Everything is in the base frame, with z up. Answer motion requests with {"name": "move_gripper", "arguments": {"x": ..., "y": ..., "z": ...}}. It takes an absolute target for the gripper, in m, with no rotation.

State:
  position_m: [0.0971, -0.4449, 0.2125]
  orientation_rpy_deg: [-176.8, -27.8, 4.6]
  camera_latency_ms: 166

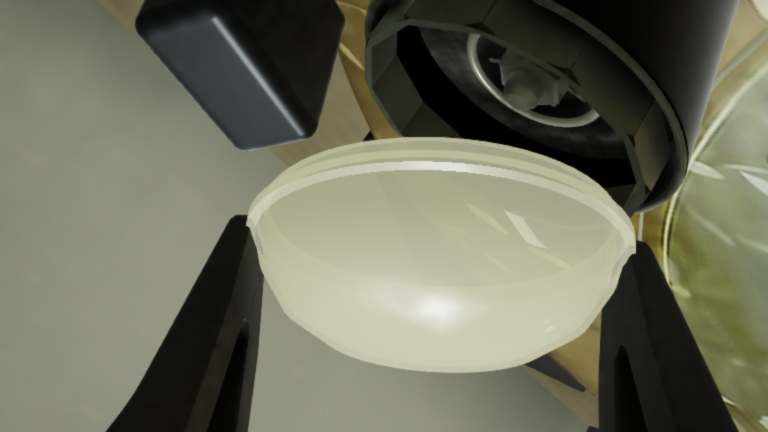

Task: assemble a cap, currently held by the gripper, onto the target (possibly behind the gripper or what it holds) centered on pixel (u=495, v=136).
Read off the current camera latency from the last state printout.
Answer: 166 ms
